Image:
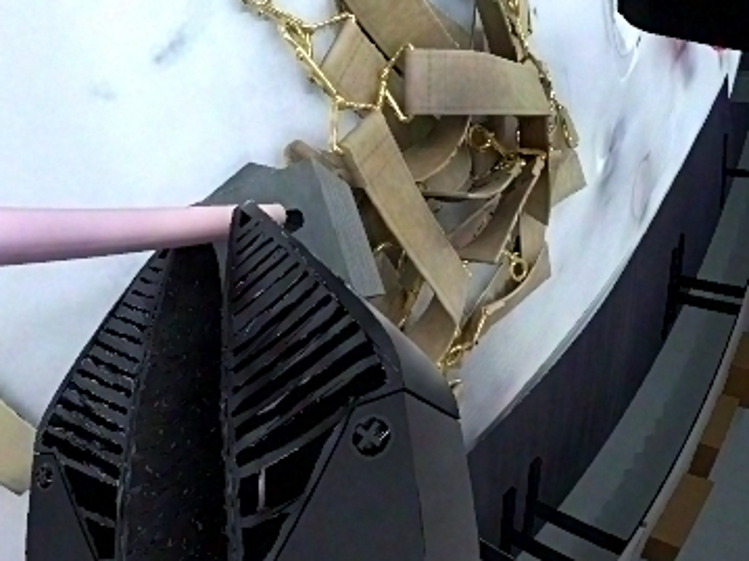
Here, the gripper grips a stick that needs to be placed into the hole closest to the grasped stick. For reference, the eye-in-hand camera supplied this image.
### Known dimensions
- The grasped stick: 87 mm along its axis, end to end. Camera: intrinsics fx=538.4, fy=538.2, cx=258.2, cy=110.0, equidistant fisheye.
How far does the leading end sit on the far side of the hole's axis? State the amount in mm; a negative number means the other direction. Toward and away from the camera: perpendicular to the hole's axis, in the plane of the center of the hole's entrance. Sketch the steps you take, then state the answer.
Leading end at [267, 220], hole at [282, 224]
Gap along the axis ≈ 16.8 mm
Pushed straight in, it lands at [289, 227]
Its miss has a component of 8.2 px to the near side
Scale that way ≈ 3.45 px/mm
Offset = 8.2 / 3.45 = 2.4 mm
Final answer: -2.4
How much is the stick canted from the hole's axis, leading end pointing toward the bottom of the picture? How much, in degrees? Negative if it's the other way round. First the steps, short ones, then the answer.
Leading end at [267, 220]
50 mm back along its center line: [138, 231]
If it were straight, that would be at [151, 183]
The difference has a component of 50.0 px toward the bottom of the picture
At about 6.18 px/mm, that's 50.0 / 6.18 = 8.1 mm
Its rear end leans asin(8.1 / 50) = 9° that way, so its leading end points toward the top of the picture
Final answer: -9
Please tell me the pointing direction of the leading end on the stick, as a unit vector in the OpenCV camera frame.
[0.43, 0.14, 0.89]
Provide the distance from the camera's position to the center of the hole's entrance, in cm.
14.7 cm
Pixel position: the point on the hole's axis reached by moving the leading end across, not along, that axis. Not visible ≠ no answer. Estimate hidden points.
[258, 217]
